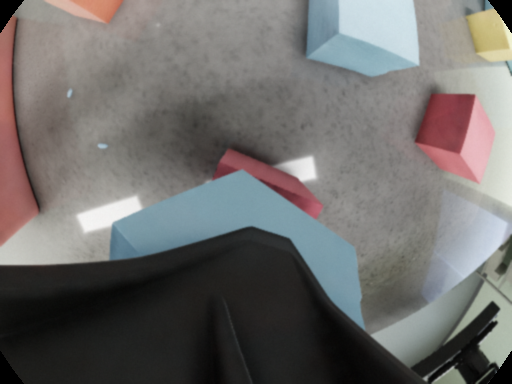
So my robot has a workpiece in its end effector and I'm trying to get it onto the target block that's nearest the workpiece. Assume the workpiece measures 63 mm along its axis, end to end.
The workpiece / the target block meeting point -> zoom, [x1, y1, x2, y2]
[130, 114, 400, 384]
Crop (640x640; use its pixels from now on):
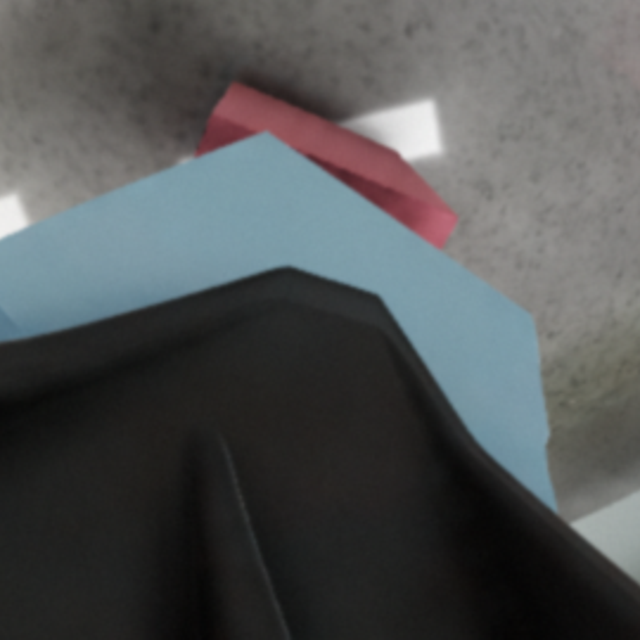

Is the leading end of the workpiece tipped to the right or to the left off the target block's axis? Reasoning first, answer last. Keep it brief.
Leading end at (314, 338)
10 mm back along its center line: (297, 365)
If it were straight, that would be at (319, 370)
The difference has a component of 21.1 px to the left
At about 5.5 px/mm, that's 21.1 / 5.5 = 3.8 mm
Its rear end leans asin(3.8 / 10) = 22° that way, so its leading end points to the right
=> Right

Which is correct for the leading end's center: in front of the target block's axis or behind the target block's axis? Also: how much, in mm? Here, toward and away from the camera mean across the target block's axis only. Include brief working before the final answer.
Leading end at (314, 338), target block at (286, 282)
Gap along the axis ≈ 18.4 mm
Pushed straight on, it lands at (308, 291)
Its miss has a component of 10.9 px away from the viewer
Scale that way ≈ 3.72 px/mm
Offset = 10.9 / 3.72 = 2.9 mm
=> Behind, 2.9 mm

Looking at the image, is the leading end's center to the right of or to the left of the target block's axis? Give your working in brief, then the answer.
Leading end at (314, 338), target block at (286, 282)
Gap along the axis ≈ 18.4 mm
Pushed straight on, it lands at (308, 291)
Its miss has a component of 20.5 px to the right
Scale that way ≈ 4.35 px/mm
Offset = 20.5 / 4.35 = 4.7 mm
=> Right

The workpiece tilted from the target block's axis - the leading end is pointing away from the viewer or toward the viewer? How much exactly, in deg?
Away, 7 degrees

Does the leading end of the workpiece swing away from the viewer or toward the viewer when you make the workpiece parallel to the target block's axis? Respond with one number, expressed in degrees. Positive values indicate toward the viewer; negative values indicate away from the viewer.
7

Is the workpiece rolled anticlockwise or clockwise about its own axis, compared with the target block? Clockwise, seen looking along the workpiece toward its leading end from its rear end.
Clockwise

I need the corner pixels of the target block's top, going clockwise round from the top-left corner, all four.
(209, 109), (461, 217), (344, 404), (127, 334)

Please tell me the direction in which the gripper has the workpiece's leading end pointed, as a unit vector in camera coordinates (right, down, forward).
[0.34, -0.23, 0.91]

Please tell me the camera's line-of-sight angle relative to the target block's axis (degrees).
30 degrees
